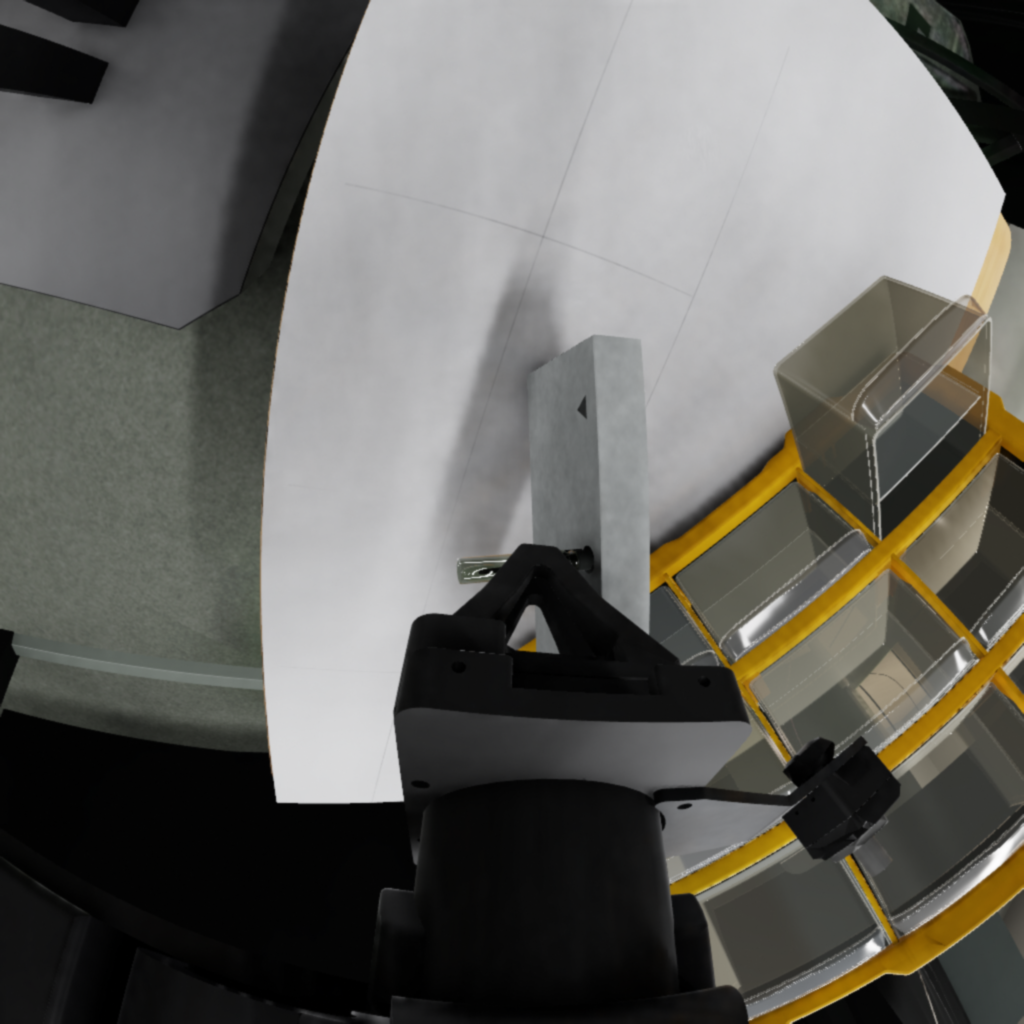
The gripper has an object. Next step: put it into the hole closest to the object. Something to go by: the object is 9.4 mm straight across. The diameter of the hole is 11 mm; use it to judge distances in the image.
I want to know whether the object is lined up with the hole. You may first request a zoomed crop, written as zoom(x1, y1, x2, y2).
zoom(540, 520, 640, 620)
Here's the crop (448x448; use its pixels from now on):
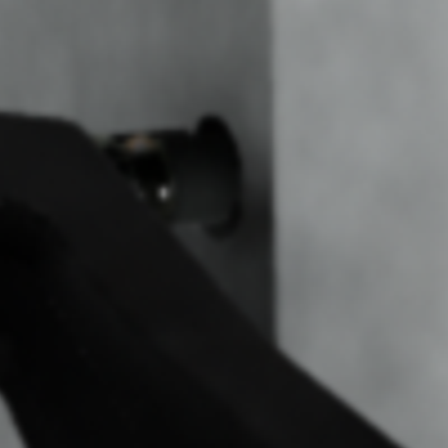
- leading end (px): (221, 177)
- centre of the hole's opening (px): (215, 177)
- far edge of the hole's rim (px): (188, 180)
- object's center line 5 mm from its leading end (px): (167, 182)
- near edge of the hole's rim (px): (243, 174)
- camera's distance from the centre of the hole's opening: 19.9 cm
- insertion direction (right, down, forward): [0.95, -0.05, 0.30]
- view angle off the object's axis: 66°
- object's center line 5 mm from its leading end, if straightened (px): (168, 182)
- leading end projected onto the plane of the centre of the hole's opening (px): (227, 176)
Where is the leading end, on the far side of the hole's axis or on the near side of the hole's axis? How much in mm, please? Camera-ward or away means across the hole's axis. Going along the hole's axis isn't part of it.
near side, 2.4 mm
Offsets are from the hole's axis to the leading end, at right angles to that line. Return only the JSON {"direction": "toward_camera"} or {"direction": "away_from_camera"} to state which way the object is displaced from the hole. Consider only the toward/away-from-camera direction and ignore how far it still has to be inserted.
{"direction": "toward_camera"}
